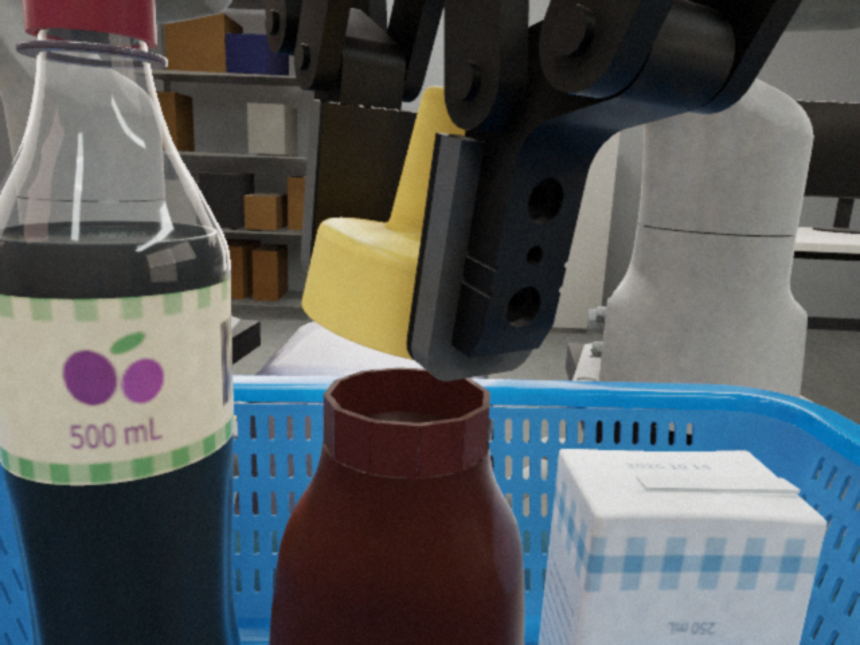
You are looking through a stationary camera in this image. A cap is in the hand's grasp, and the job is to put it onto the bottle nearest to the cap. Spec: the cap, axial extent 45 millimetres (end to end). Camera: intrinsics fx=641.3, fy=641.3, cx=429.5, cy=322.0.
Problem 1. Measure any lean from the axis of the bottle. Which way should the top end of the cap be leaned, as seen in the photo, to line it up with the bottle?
Left

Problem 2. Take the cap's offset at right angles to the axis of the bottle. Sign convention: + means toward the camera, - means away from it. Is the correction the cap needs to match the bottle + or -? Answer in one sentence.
The correction is -.

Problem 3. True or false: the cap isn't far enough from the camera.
True

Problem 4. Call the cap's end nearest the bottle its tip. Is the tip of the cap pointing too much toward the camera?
No

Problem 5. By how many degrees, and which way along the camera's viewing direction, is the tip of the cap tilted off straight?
1.7° away from the camera
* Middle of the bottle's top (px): (408, 392)
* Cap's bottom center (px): (402, 325)
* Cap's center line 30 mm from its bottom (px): (443, 175)
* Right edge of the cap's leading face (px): (500, 350)
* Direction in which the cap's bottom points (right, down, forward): [-0.26, 0.93, 0.25]
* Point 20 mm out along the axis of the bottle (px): (411, 298)
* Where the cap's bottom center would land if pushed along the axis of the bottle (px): (400, 396)
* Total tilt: 12.8°
